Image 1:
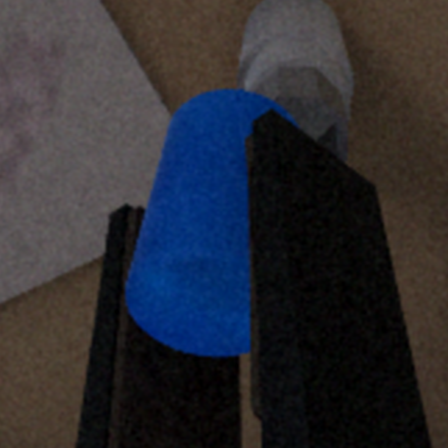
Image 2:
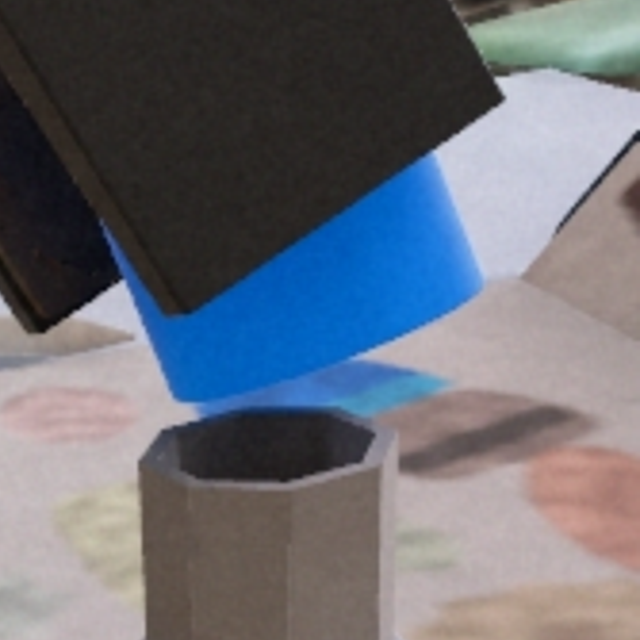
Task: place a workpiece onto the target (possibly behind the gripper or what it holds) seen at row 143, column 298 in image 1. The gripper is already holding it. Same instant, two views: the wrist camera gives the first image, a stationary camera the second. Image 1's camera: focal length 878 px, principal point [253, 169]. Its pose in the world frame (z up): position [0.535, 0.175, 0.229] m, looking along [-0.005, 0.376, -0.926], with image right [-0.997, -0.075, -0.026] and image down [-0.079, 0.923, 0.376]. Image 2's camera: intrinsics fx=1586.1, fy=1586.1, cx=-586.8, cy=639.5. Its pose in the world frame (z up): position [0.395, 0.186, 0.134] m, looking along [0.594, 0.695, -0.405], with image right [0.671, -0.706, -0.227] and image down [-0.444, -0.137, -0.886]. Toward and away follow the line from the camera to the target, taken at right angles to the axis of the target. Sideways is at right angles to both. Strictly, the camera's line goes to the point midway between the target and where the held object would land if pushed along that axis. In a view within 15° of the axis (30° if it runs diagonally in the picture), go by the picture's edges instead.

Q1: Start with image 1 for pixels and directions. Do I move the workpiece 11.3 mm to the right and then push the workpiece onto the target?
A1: No. Swing the workpiece's rear end 3.9 degrees to the right and 20.3 degrees toward the viewer, pivoting on its leading end. Then make that move, and slide it straight on.
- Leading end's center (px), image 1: [235, 143]
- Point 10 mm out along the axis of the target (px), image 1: [300, 163]
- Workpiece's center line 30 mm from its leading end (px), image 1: [212, 273]
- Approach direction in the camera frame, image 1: [0.03, -0.38, 0.93]
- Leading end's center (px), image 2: [322, 343]
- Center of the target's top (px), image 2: [264, 446]
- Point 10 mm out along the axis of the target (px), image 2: [263, 328]
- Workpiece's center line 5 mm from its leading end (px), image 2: [300, 289]
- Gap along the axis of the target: 4.8 mm
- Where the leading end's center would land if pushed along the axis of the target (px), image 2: [322, 397]
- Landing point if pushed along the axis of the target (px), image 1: [236, 133]
